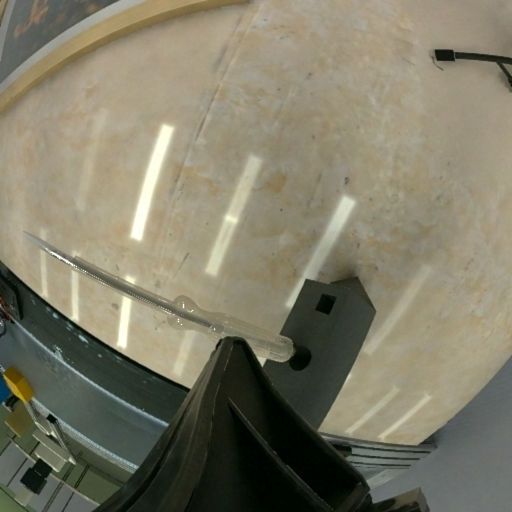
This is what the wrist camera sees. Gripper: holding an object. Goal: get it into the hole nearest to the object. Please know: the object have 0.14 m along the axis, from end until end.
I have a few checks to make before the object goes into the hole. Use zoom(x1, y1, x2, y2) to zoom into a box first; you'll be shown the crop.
zoom(210, 300, 320, 410)
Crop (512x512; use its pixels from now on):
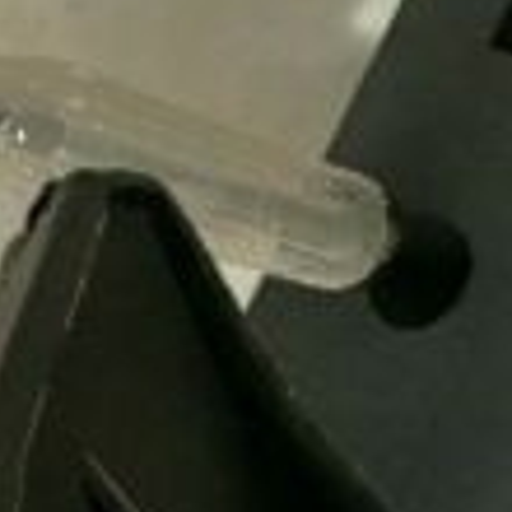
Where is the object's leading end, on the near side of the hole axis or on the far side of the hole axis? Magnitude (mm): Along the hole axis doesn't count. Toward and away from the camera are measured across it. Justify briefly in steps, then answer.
Leading end at (371, 240), hole at (418, 270)
Gap along the axis ≈ 5.6 mm
Pushed straight in, it lands at (398, 249)
Its miss has a component of 25.8 px to the far side
Scale that way ≈ 6.15 px/mm
Offset = 25.8 / 6.15 = 4.2 mm
So: Far side, 4.2 mm
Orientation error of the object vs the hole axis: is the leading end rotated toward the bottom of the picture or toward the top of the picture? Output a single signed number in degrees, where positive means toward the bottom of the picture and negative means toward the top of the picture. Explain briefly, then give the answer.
Leading end at (371, 240)
50 mm back along its center line: (55, 134)
If it were straight, that would be at (55, 118)
The difference has a component of 15.2 px toward the bottom of the picture
At about 10.19 px/mm, that's 15.2 / 10.19 = 1.5 mm
Its tail end leans asin(1.5 / 50) = 2° that way, so its leading end points toward the top of the picture
So: -2
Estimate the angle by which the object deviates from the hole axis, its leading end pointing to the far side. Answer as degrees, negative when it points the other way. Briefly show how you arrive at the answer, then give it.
If it were straight, the object would be seen about 40° from end-on
It's seen about 39° from end-on
Its tail end leans 40 - 39 = 1° to the near side, so its leading end points to the far side
So: 1
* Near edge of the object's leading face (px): (409, 253)
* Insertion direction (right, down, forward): [0.70, 0.47, 0.54]
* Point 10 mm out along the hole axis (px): (369, 254)
